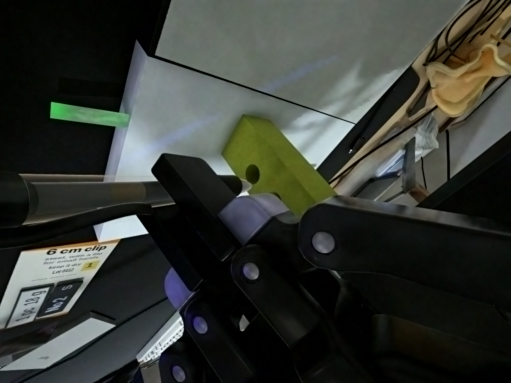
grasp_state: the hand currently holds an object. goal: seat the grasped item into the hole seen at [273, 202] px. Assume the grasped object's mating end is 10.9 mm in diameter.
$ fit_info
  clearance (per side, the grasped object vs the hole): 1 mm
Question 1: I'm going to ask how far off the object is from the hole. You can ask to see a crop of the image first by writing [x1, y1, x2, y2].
[190, 100, 310, 220]
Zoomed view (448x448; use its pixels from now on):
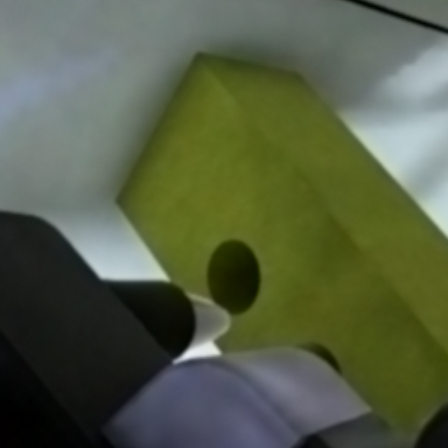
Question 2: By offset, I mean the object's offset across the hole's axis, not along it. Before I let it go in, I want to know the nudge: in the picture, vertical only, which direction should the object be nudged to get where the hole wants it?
Down
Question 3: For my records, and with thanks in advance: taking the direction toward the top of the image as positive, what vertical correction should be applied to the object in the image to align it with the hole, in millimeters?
-11.0 mm
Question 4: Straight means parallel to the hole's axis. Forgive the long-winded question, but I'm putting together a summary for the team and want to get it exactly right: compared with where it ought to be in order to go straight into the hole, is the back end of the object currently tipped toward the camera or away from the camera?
Toward
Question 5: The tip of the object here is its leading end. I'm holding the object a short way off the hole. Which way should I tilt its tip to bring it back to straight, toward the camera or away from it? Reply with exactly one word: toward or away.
toward
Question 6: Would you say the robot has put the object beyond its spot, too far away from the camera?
Yes
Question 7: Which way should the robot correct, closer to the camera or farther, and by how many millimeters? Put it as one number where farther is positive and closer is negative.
-4.1 mm
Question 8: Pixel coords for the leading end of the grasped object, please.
(219, 320)
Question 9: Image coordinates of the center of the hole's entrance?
(310, 381)
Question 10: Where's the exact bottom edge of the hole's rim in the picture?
(315, 422)
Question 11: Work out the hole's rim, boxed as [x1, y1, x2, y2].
[279, 341, 342, 422]
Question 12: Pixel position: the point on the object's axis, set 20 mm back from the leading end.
(151, 324)
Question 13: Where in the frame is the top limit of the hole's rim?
(305, 341)
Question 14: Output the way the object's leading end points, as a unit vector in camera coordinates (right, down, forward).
[0.42, -0.04, 0.91]
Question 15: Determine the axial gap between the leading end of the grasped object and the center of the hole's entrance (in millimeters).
14.2 mm
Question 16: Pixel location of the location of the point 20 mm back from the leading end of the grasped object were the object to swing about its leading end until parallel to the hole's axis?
(113, 329)
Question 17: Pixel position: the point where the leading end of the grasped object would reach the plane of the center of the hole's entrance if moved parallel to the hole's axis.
(282, 315)
